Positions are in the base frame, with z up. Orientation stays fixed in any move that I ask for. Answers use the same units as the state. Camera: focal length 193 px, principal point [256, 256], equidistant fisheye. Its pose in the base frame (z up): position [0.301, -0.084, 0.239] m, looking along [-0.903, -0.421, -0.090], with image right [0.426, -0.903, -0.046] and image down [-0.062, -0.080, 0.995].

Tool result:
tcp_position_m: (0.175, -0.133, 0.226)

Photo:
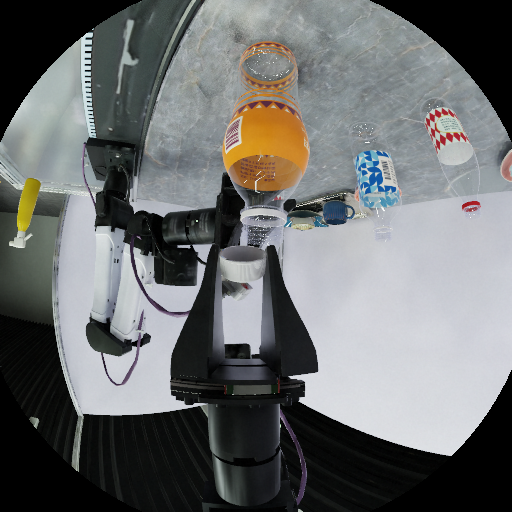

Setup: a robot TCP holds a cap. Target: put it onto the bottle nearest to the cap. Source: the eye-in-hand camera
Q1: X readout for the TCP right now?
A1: 0.175
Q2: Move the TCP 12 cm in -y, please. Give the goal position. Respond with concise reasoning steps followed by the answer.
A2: Now at (0.175, -0.133, 0.226)
Move by (0.000, -0.120, 0.000)
x: 0.175 + 0.000 = 0.175
y: -0.133 - 0.120 = -0.253
z: 0.226 + 0.000 = 0.226
Final answer: (0.175, -0.253, 0.226)
